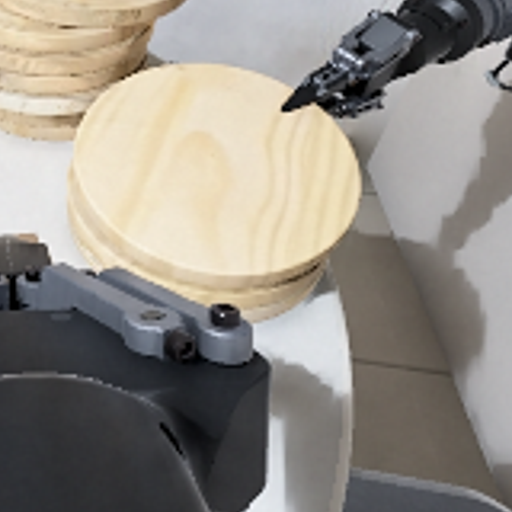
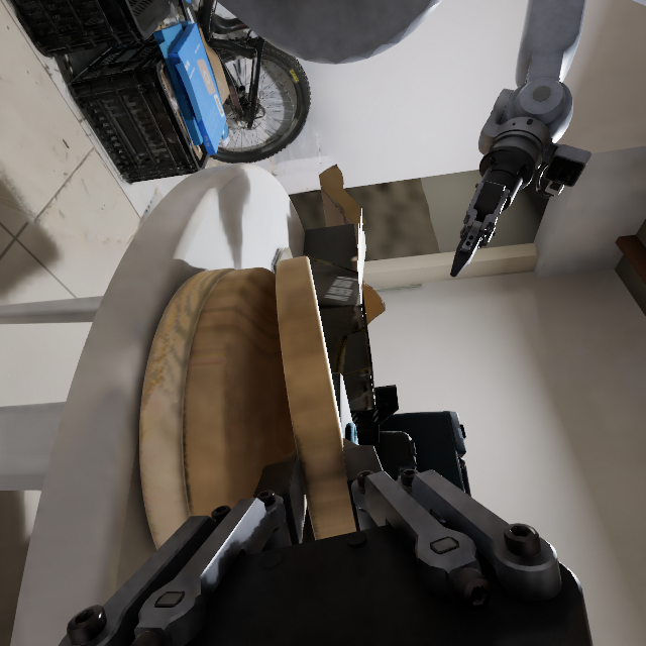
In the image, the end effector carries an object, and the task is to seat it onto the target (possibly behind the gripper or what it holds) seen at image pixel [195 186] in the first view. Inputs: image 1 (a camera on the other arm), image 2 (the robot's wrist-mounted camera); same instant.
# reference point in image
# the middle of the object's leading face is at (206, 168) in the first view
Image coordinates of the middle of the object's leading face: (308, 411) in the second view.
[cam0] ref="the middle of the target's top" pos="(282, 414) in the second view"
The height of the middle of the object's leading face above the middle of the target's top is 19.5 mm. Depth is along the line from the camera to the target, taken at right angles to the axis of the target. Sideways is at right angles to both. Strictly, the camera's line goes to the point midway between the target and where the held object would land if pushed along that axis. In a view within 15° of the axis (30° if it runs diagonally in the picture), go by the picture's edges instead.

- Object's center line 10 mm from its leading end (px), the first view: (208, 160)
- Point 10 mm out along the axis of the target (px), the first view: (198, 177)
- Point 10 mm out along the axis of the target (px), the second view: (296, 413)
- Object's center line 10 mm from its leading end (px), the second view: (323, 408)
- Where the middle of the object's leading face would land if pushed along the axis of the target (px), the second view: (280, 413)
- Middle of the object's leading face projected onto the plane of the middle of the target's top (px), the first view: (201, 186)
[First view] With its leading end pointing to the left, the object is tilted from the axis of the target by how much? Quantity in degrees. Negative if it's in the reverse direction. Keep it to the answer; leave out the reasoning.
0
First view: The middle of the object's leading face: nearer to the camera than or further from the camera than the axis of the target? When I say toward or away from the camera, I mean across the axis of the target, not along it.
Further
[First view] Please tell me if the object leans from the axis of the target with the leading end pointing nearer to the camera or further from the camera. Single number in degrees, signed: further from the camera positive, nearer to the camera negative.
9
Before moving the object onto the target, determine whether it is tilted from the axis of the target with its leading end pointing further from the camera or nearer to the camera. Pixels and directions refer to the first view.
Further
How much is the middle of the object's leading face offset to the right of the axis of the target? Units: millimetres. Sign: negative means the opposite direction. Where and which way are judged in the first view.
4
